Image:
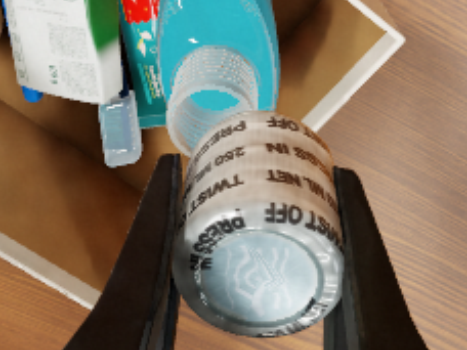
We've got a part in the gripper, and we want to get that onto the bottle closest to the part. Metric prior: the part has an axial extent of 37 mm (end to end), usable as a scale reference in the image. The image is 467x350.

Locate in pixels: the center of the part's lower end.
x=260, y=167
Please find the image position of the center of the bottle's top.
x=211, y=125
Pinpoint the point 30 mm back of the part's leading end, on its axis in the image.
x=258, y=255
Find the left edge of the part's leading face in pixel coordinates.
x=192, y=162
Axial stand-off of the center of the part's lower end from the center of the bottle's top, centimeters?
2.28 cm
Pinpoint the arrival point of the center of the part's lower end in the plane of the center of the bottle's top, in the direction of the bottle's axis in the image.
x=259, y=120
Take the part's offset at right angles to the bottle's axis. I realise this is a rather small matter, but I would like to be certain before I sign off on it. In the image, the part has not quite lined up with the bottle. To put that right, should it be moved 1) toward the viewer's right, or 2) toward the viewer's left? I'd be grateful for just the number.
2
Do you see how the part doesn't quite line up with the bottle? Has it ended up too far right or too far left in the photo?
It's ended up too far right.
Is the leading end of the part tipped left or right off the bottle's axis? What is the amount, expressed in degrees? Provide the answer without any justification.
Right, 2°
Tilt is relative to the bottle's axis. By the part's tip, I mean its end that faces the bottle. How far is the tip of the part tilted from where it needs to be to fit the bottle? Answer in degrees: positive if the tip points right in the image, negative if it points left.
+2°
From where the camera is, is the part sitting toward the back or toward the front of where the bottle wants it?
front
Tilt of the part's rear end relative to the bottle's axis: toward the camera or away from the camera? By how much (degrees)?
0°
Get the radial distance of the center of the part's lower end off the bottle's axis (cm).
1.28 cm
